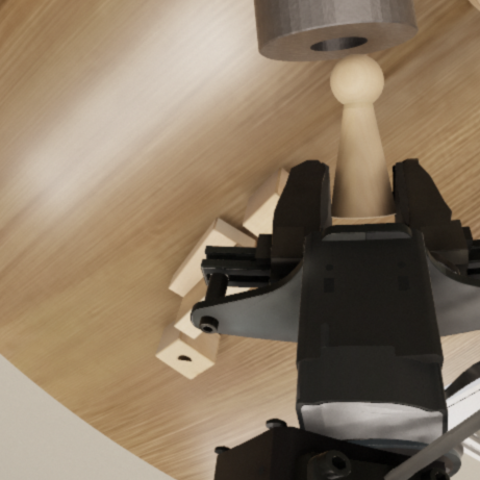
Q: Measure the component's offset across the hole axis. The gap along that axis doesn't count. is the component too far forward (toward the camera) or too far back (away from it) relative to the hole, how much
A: too far forward, 6 mm
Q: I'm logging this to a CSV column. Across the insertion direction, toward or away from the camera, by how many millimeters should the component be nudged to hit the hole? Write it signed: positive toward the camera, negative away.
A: -6
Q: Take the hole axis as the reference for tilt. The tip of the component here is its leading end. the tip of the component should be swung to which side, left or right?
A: left
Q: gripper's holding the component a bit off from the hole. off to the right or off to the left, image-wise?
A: to the right
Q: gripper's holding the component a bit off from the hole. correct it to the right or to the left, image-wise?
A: to the left
